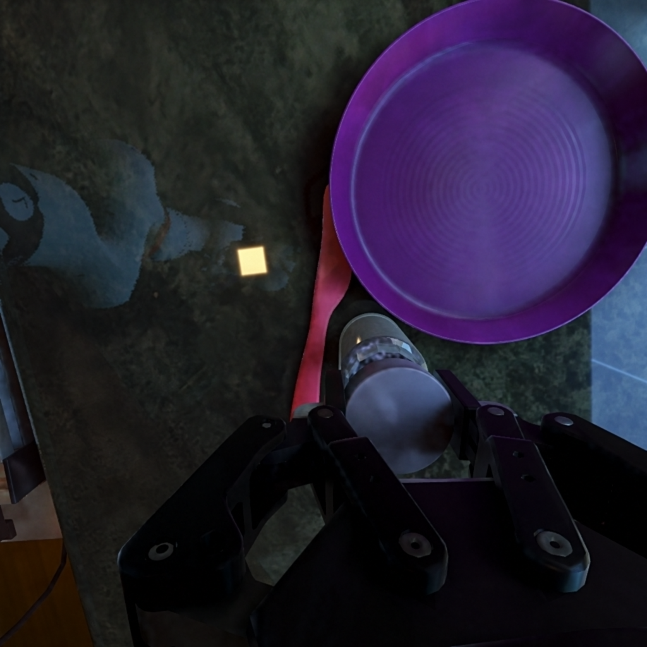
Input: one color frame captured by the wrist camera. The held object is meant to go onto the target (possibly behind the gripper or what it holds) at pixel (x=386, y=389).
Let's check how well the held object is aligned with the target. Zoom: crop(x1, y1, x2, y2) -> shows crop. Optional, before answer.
crop(320, 300, 520, 500)
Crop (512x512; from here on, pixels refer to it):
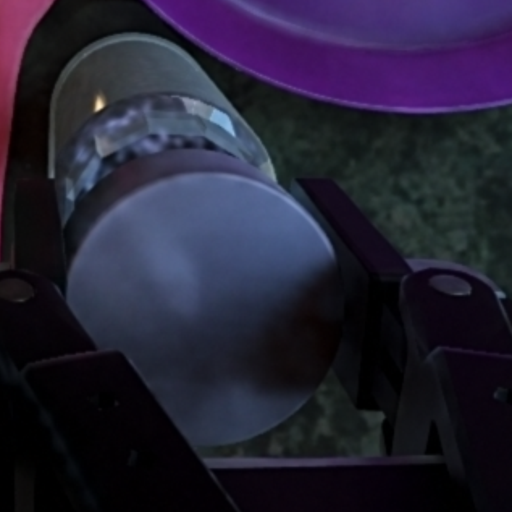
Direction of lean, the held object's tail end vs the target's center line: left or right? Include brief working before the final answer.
Leading end at x=183, y=277
10 mm back along its center line: x=196, y=300
If it were straight, that would be at x=192, y=303
The difference has a component of 4.4 px right
At about 6.59 px/mm, that's 4.4 / 6.59 = 0.7 mm
Its tail end leans asin(0.7 / 10) = 4° that way, so its leading end points left
=> Right
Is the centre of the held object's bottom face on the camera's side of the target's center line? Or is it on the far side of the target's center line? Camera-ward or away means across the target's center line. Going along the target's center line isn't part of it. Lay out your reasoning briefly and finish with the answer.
Leading end at x=183, y=277, target at x=170, y=230
Gap along the axis ≈ 7.7 mm
Pushed straight on, it lands at x=177, y=259
Its miss has a component of 29.6 px away from the camera
Scale that way ≈ 5.61 px/mm
Offset = 29.6 / 5.61 = 5.3 mm
=> Far side
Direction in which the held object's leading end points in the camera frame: [-0.01, -0.13, 0.99]
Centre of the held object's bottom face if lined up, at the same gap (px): x=176, y=247
